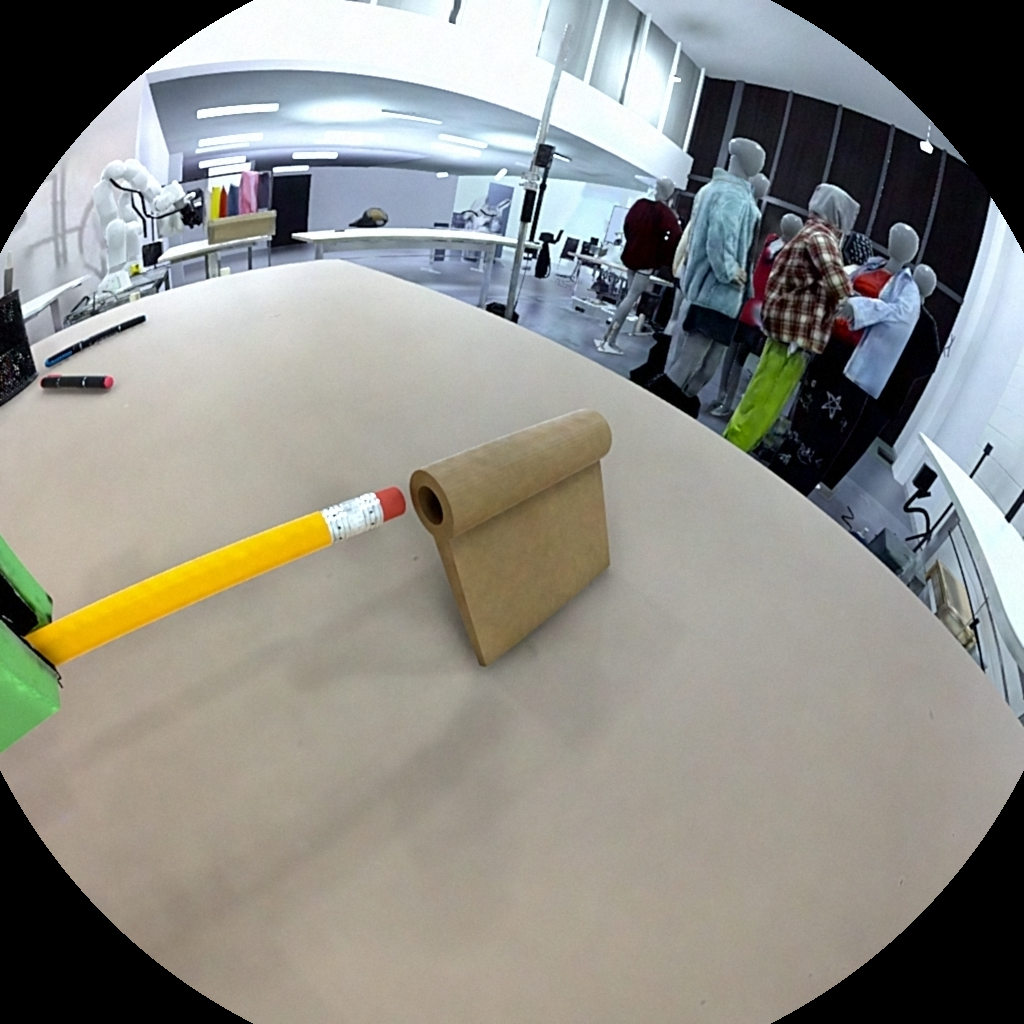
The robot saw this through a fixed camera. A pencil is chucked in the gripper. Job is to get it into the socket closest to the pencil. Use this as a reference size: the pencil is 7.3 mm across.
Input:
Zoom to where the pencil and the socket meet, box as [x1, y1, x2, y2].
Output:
[270, 410, 500, 640]
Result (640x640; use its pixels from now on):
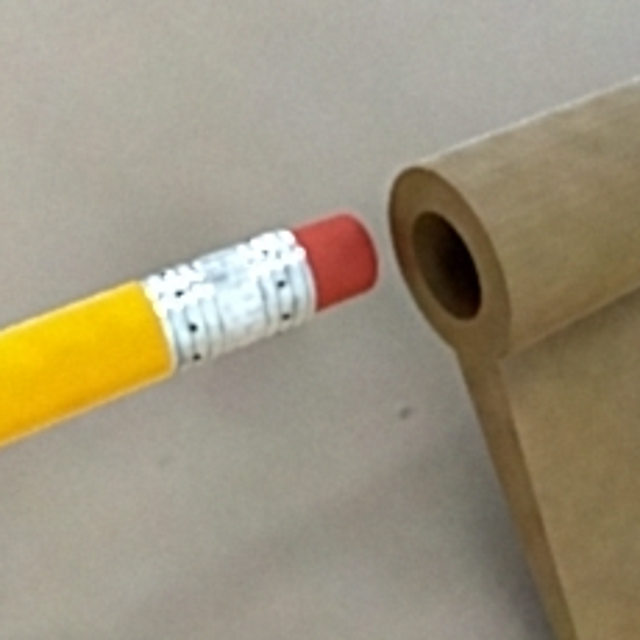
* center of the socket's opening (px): (445, 266)
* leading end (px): (359, 250)
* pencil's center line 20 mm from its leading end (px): (130, 337)
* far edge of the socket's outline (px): (421, 276)
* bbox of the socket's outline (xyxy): [412, 210, 481, 321]
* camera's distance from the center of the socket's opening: 8.2 cm
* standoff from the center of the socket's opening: 2.5 mm
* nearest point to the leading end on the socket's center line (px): (418, 279)
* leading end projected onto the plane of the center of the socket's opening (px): (384, 239)

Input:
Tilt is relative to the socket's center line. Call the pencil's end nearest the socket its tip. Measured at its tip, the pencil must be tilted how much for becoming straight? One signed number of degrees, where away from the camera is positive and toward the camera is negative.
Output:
-4°

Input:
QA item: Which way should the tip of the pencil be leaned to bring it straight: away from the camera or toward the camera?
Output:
The tip should be leaned 4° toward the camera.

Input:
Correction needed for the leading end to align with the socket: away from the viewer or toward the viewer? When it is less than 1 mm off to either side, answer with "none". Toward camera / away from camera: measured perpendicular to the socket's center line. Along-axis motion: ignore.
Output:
toward

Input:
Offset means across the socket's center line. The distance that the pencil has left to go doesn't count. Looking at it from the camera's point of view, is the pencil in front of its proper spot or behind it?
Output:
behind

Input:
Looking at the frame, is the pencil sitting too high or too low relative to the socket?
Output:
Too high

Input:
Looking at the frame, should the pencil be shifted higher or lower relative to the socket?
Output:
Lower

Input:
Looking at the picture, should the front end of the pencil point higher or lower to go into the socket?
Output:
higher

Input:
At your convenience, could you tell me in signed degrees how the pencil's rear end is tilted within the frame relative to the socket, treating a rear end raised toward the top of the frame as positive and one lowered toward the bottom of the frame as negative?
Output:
+3°
